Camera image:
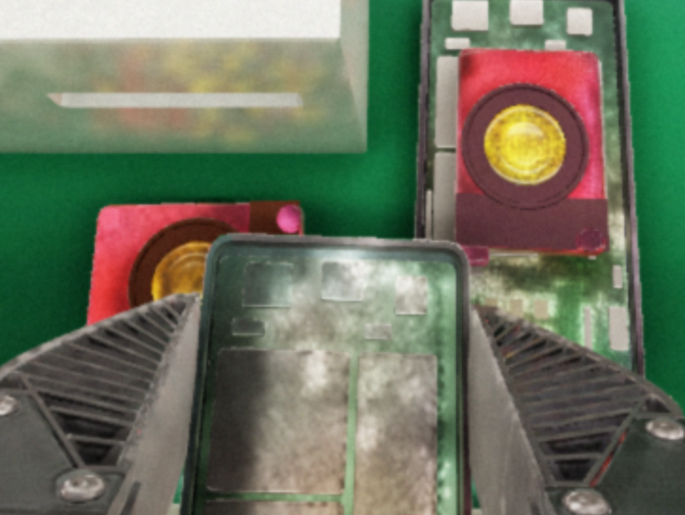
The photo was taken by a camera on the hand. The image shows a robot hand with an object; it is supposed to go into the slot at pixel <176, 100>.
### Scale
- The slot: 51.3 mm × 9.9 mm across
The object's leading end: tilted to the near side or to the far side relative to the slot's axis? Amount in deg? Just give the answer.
3 deg to the far side
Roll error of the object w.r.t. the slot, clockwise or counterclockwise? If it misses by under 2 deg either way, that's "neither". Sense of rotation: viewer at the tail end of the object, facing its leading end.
clockwise
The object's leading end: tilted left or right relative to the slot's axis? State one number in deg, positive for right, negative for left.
1
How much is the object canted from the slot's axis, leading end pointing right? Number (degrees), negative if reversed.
1
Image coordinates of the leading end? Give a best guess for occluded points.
(339, 240)
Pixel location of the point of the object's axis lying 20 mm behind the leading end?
(334, 350)
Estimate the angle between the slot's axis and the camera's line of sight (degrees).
74
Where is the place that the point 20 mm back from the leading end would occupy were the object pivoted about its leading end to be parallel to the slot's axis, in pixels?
(336, 351)
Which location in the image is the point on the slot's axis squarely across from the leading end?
(163, 237)
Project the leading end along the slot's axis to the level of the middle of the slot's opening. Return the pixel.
(342, 104)
